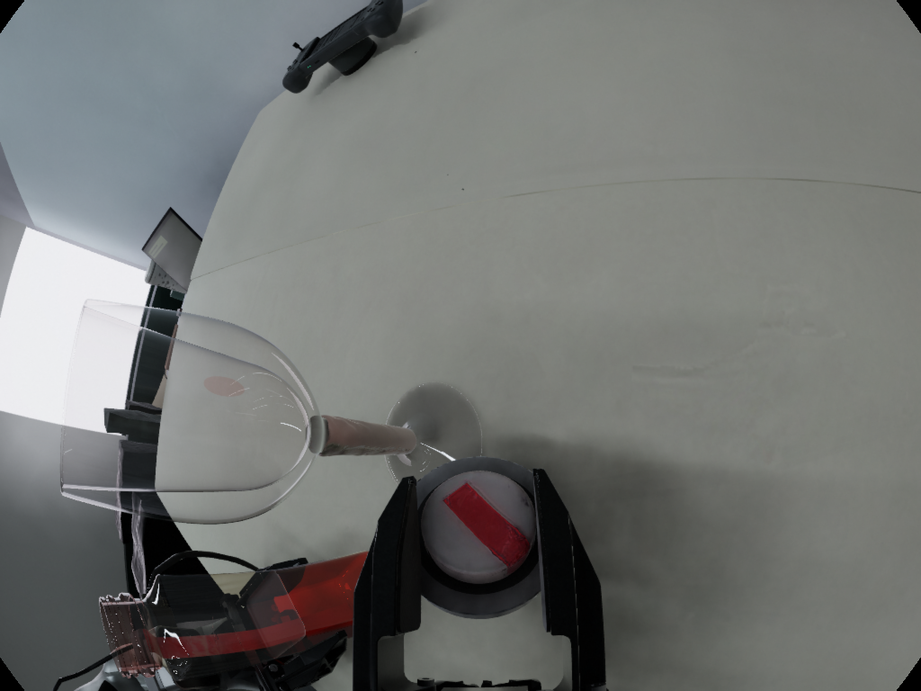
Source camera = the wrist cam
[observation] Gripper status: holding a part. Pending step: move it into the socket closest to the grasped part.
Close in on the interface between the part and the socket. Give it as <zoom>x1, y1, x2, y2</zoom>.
<zoom>370, 430, 600, 660</zoom>
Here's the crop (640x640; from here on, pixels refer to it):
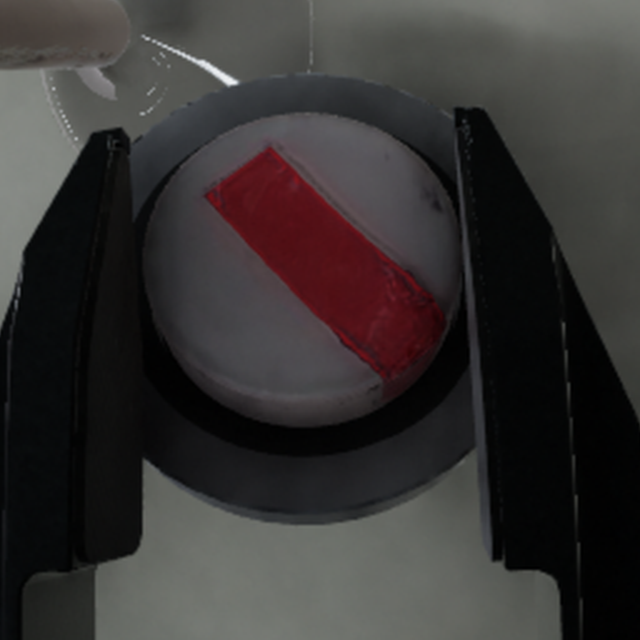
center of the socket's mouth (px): (305, 278)
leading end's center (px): (305, 285)
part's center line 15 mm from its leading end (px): (301, 247)
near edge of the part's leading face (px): (313, 427)
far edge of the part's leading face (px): (298, 154)
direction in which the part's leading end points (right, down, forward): [0.08, 0.72, 0.69]
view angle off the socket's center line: 18 degrees
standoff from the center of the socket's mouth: 2.7 mm
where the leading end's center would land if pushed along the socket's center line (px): (306, 291)
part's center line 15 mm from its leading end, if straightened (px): (303, 248)
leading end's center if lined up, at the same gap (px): (304, 272)

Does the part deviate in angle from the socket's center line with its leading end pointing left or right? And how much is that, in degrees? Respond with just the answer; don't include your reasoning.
right, 1 degree

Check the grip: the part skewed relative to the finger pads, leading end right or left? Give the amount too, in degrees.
left, 3 degrees

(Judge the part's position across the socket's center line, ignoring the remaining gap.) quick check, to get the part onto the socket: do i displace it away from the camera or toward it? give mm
away from the camera, 1.9 mm

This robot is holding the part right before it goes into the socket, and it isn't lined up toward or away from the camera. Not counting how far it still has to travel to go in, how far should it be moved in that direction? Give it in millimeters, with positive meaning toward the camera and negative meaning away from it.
-1.9 mm
